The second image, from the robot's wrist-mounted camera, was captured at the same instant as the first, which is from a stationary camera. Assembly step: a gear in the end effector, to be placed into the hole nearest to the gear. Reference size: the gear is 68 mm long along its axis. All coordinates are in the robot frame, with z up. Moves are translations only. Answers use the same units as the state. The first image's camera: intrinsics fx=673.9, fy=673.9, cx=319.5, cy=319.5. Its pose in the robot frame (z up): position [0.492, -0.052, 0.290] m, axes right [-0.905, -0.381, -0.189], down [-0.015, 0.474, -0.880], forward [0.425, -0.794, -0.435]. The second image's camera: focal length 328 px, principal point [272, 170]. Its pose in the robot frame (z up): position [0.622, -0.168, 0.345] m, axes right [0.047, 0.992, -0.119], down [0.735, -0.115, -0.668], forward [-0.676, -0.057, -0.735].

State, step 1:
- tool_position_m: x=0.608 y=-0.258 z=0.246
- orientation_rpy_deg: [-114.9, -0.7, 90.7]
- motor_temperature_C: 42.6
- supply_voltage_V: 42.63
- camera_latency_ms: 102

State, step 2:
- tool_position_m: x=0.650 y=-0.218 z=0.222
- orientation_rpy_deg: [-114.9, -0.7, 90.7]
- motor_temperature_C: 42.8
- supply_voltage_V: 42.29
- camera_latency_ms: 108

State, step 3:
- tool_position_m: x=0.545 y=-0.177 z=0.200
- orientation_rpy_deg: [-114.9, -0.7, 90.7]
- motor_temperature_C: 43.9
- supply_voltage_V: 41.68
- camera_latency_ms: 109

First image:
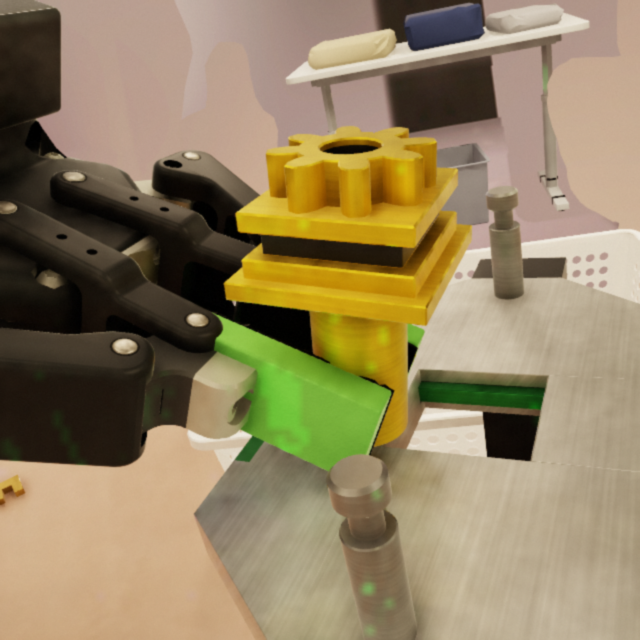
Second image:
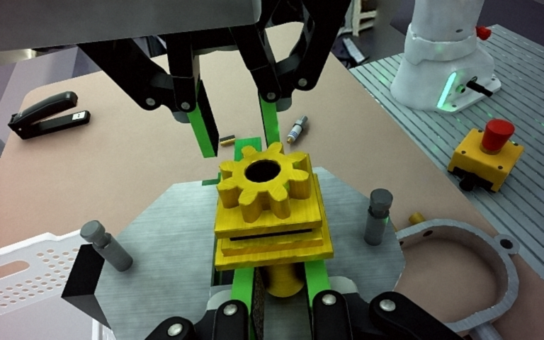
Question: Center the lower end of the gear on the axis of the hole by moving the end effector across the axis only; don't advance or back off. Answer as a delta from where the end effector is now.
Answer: x=-0.021 y=-0.020 z=0.000

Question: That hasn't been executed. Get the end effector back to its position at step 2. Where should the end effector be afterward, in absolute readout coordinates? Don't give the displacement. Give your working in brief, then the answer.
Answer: Now at x=0.545 y=-0.177 z=0.200
Move by x=0.105 y=-0.041 z=0.022
x: 0.545 + 0.105 = 0.650
y: -0.177 - 0.041 = -0.218
z: 0.200 + 0.022 = 0.222
=> x=0.650 y=-0.218 z=0.222
